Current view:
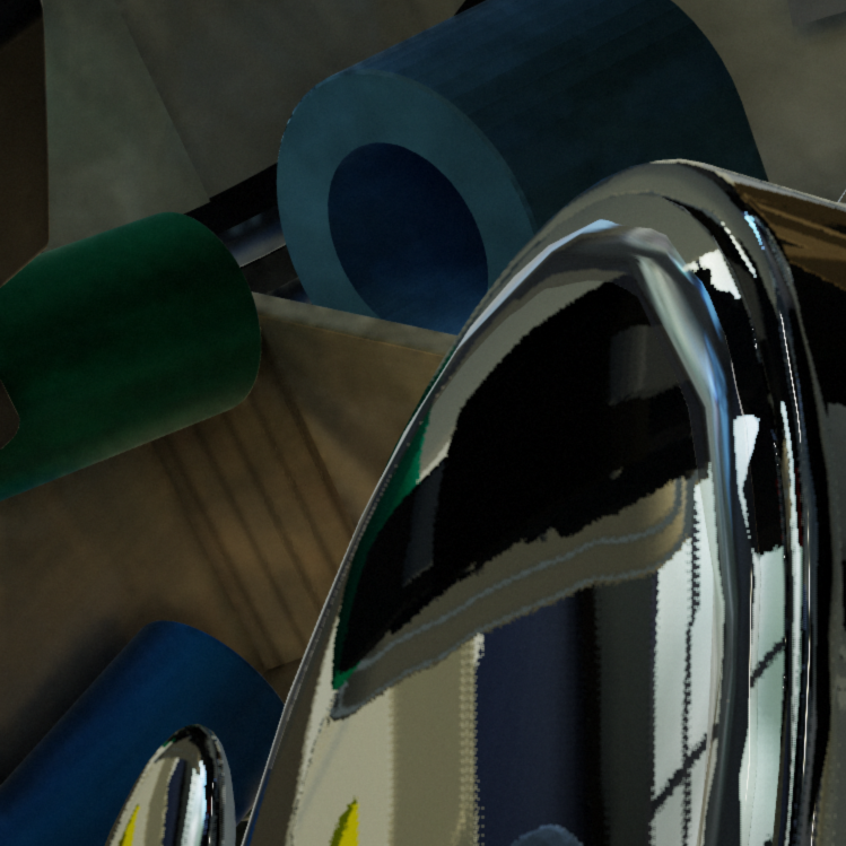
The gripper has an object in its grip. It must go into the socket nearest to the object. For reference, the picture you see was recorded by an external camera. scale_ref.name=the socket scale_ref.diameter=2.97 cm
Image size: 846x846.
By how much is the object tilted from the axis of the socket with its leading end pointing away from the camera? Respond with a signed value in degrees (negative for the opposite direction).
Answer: -2

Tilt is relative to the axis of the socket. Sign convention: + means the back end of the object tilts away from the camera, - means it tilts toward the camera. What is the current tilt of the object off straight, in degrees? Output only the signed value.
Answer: +2

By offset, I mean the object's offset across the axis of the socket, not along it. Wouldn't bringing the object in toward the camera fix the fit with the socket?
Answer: Yes

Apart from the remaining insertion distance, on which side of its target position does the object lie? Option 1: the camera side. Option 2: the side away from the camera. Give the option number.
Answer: 2

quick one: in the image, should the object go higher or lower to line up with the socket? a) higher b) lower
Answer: b

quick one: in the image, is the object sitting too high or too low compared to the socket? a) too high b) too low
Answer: a

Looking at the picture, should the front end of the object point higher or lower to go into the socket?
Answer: higher

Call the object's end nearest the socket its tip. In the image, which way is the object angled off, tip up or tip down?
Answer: Tip down

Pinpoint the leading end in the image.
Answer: (195, 310)

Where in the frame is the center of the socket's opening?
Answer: (406, 243)

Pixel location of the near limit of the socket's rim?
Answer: (469, 209)

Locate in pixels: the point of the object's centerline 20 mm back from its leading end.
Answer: (75, 355)

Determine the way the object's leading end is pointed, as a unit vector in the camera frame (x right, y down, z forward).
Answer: [0.70, -0.29, 0.65]

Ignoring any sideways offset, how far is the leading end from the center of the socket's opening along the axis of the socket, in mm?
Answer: 36 mm

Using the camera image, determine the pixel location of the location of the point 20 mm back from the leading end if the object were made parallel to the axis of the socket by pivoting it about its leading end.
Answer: (84, 370)

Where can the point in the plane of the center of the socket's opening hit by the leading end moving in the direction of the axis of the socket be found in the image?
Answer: (380, 211)
